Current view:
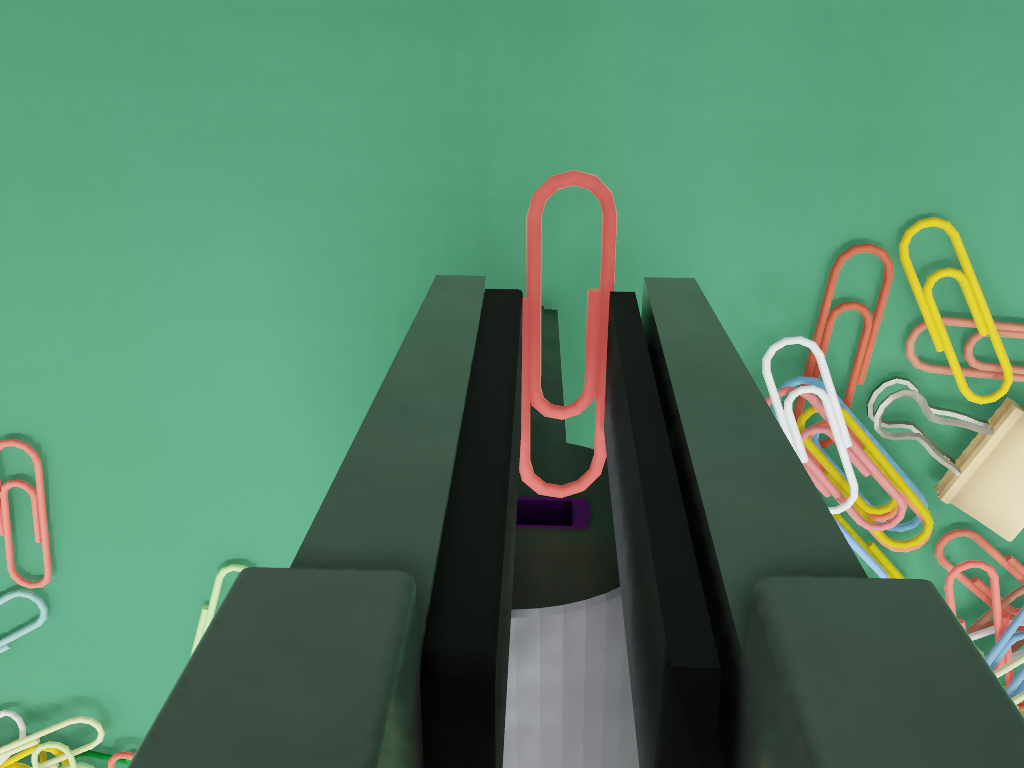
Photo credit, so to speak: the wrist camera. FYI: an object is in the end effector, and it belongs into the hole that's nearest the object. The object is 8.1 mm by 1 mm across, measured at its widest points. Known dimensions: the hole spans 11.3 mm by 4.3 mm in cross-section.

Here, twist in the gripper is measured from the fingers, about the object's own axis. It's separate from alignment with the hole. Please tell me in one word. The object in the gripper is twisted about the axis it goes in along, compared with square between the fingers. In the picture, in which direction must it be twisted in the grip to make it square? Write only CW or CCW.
CW
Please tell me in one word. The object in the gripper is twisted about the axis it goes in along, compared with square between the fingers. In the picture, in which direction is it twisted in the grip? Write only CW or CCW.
CCW
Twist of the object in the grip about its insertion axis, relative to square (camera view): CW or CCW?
CCW
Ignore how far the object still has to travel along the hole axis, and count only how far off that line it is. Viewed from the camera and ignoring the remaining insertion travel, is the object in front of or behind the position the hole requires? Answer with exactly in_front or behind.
in_front
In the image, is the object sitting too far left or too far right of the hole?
Right
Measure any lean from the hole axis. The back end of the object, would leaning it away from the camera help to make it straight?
No
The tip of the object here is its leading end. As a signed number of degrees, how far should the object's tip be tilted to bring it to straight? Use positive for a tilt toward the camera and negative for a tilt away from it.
-6°
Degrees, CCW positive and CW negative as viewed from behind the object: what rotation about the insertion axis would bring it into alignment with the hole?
-15°
